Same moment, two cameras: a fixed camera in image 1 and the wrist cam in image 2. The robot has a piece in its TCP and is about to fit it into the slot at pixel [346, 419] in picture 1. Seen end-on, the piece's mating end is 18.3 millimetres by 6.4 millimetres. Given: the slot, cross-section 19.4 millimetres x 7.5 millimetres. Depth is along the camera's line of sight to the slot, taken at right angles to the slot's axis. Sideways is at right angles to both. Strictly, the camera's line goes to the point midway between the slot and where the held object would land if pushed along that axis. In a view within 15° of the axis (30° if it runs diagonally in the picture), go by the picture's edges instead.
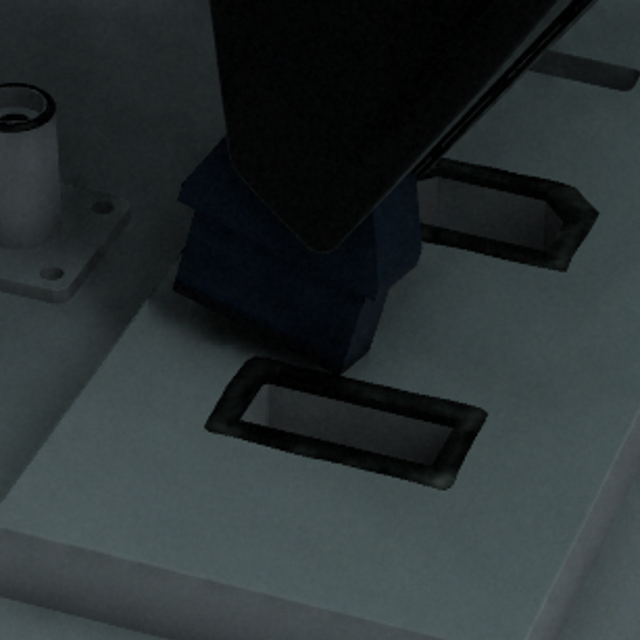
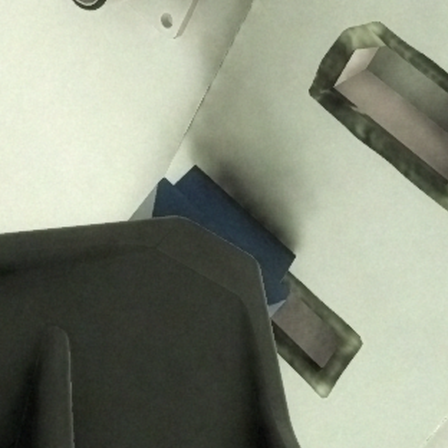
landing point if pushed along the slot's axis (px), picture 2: (245, 216)
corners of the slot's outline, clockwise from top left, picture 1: (263, 372), (459, 419), (432, 467), (233, 419)
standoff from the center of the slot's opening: 3 mm
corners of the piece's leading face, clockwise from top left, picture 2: (195, 164), (296, 256), (268, 287), (169, 196)
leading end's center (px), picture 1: (271, 320)

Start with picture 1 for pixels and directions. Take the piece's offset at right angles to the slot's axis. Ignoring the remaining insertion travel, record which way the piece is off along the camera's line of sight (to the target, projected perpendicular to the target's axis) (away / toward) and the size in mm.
Away, 11 mm

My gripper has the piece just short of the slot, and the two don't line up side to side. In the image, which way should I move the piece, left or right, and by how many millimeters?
Right, 7 mm
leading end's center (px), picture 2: (232, 225)

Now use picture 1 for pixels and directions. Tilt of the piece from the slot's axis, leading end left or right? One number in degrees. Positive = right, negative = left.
-15

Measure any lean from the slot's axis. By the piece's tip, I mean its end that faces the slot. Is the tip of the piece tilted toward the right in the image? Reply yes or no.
no

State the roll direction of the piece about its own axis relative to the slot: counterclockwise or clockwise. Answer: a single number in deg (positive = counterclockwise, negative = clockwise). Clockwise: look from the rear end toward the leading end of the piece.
-7

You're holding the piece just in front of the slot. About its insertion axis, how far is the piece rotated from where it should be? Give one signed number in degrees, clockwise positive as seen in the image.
+7°
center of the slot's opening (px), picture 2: (277, 305)

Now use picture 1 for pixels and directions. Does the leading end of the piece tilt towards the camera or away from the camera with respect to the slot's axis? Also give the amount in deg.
4° towards
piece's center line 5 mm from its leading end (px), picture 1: (284, 277)
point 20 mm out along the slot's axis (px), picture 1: (348, 243)
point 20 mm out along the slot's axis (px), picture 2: (189, 383)
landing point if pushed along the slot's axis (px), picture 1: (271, 347)
